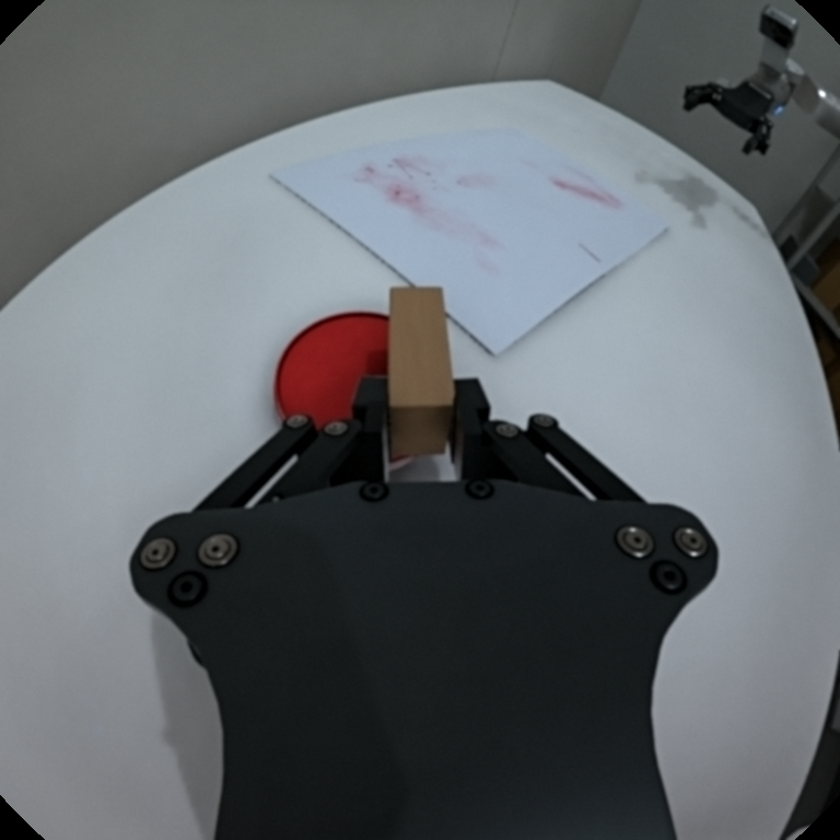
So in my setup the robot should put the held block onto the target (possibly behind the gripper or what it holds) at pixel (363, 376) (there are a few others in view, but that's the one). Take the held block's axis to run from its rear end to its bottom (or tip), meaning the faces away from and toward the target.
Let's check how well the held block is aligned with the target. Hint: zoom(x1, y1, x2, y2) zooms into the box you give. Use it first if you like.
zoom(320, 170, 770, 620)
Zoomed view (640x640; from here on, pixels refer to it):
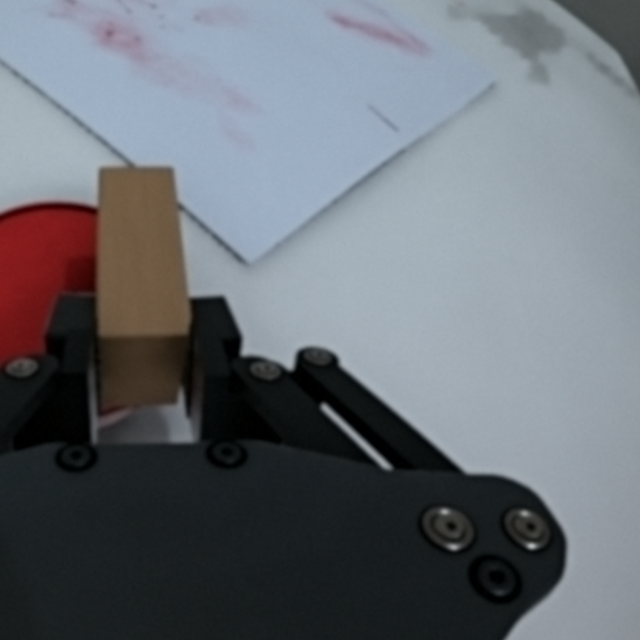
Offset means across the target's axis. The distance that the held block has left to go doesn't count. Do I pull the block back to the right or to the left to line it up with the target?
left
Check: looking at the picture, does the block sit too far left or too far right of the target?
Too far right
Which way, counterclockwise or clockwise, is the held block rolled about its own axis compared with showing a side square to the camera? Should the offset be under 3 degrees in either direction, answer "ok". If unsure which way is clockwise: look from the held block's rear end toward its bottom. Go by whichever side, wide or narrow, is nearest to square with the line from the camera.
Counterclockwise
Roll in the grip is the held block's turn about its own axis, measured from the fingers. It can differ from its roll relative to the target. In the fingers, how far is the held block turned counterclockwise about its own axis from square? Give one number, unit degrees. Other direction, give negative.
1.5
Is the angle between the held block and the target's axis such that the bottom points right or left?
Right
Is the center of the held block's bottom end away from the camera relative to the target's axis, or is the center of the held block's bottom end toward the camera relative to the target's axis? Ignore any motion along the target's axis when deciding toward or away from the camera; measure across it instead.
Toward
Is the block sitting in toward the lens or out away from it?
in
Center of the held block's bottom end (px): (136, 321)
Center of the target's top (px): (61, 293)
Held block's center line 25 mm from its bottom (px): (139, 253)
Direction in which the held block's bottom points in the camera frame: [-0.03, 0.50, 0.87]
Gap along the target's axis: 3.1 mm
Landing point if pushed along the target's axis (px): (134, 328)
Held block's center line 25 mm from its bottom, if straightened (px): (157, 257)
